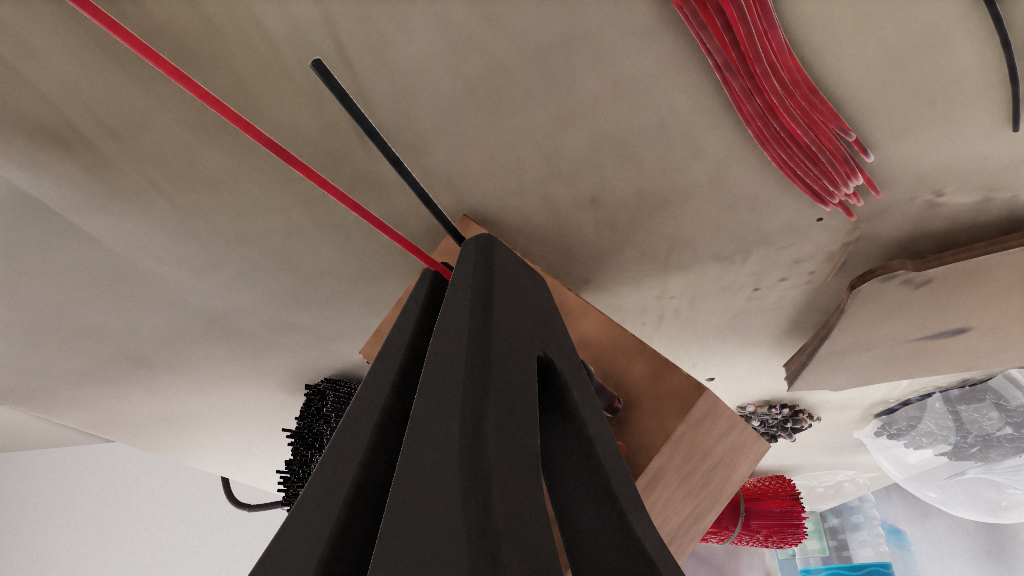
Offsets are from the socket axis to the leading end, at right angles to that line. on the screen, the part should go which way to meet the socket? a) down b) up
a
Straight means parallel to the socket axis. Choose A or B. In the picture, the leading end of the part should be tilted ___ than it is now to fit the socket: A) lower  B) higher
B
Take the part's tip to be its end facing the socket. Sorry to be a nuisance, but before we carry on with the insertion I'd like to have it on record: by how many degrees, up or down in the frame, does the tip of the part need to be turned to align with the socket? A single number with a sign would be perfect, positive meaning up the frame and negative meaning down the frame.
+6.2°
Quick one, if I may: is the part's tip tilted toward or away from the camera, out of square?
Toward
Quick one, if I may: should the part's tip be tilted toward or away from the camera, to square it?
Away
